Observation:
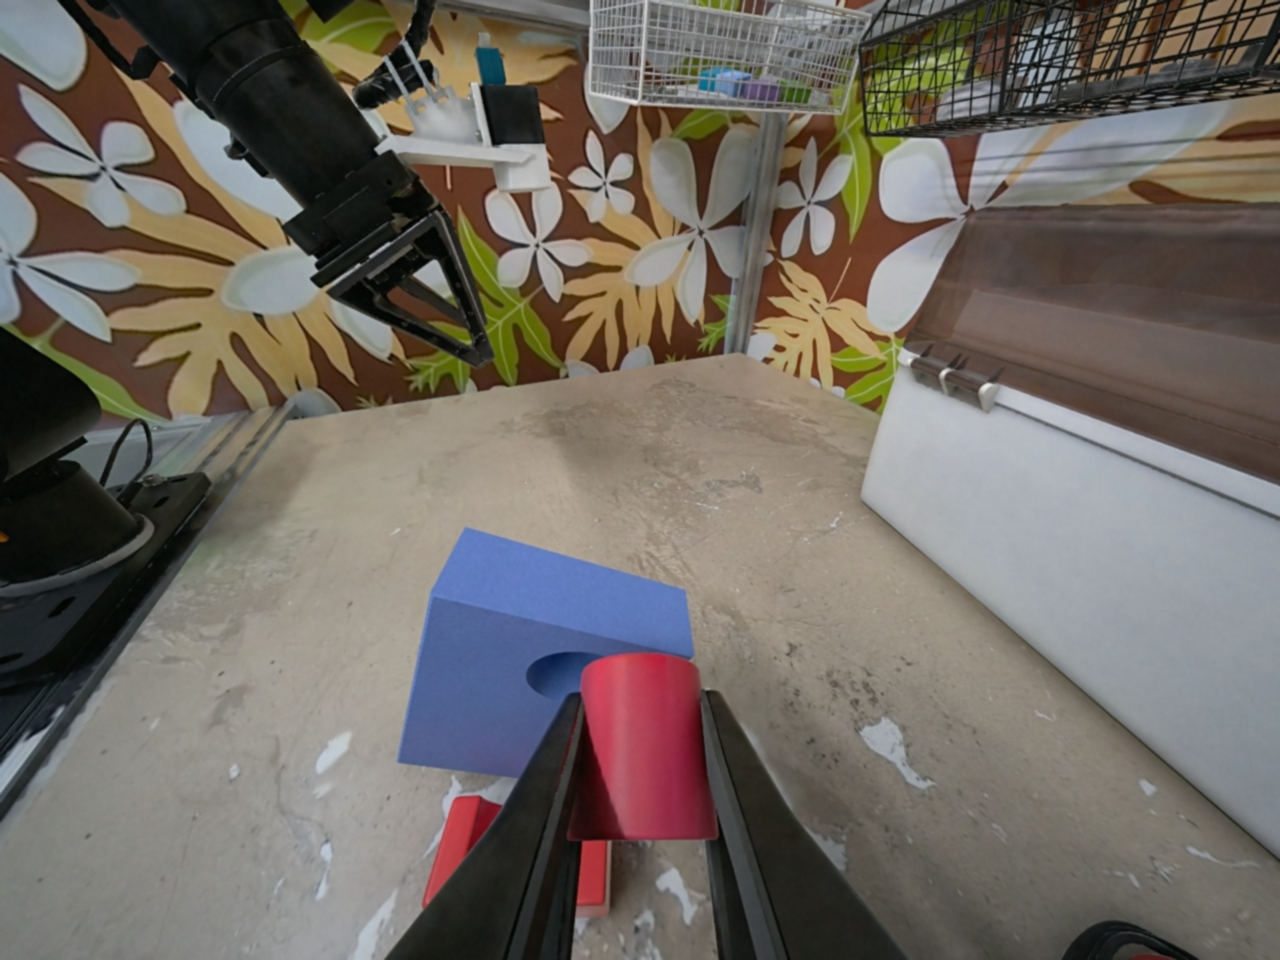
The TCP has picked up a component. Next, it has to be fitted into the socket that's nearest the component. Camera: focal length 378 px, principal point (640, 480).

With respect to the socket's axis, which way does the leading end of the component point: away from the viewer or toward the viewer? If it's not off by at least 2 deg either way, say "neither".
toward
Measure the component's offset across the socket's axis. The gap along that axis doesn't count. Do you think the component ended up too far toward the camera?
Yes
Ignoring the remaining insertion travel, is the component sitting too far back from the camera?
No.
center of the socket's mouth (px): (577, 679)
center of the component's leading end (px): (641, 672)
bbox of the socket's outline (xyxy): [525, 651, 628, 703]
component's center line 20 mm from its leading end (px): (642, 773)
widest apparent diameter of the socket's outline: 102 px
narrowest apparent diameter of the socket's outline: 51 px
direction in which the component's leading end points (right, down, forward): [-0.01, -0.72, 0.69]
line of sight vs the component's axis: 73 deg
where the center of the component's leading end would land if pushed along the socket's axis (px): (640, 631)
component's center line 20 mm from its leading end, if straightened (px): (643, 768)
